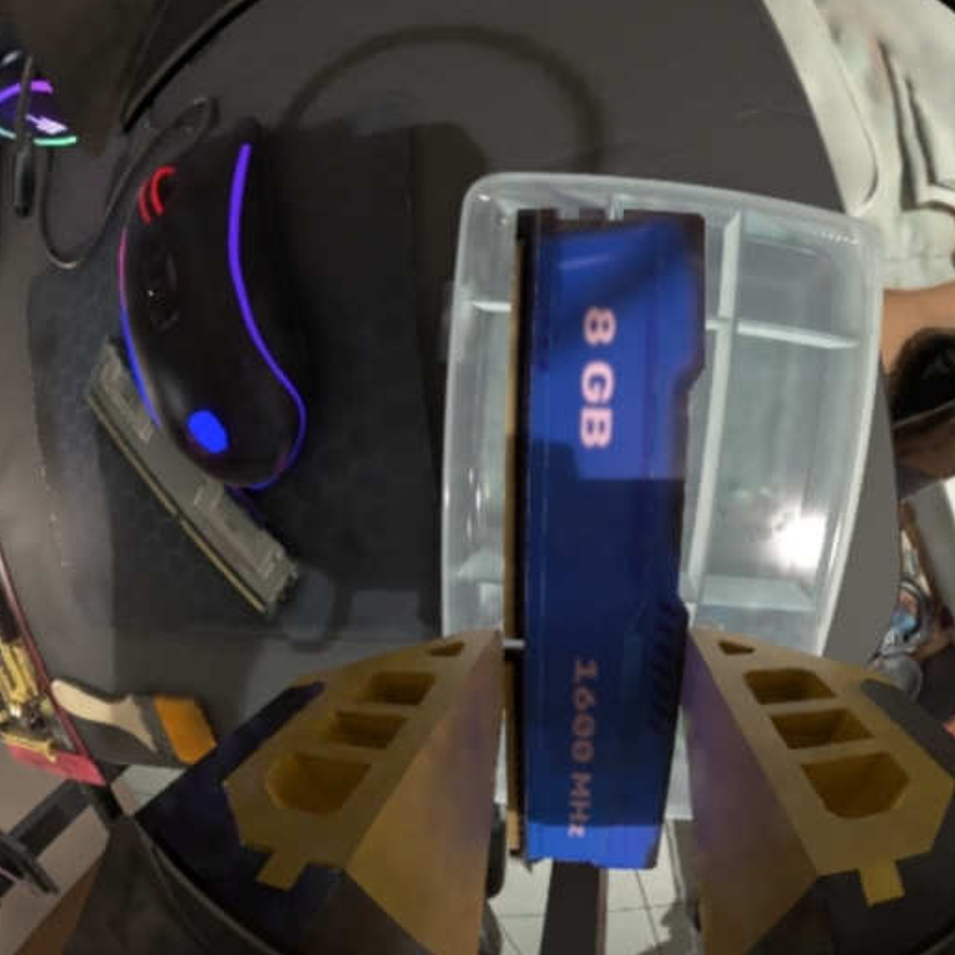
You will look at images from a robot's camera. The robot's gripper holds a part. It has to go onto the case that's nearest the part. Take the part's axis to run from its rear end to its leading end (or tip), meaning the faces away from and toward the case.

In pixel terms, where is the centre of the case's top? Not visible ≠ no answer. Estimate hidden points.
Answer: (650, 555)

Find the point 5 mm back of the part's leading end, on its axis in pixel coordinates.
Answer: (609, 588)

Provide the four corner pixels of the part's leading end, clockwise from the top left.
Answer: (544, 220), (701, 225), (655, 852), (530, 846)

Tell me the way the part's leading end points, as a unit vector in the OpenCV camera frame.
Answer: [0.06, -0.14, 0.99]

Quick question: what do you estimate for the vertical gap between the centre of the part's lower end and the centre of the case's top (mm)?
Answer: 13.0 mm

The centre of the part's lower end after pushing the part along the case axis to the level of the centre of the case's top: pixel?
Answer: (610, 557)

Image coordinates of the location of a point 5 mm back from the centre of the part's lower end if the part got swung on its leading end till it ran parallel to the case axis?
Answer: (609, 591)

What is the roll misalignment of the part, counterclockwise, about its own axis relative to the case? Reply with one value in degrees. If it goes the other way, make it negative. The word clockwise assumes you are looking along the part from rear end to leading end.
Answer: 3

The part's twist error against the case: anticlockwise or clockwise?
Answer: The twist error is anticlockwise.

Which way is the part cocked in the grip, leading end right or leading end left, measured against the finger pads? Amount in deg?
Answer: Right, 1 degree

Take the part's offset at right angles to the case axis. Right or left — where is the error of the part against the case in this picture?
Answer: Left

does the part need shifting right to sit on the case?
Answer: yes

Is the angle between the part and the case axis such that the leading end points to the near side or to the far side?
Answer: Far side

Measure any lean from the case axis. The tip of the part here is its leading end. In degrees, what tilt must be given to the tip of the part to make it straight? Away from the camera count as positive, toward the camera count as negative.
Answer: -6°

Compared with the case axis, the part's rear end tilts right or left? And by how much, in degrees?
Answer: Right, 1 degree
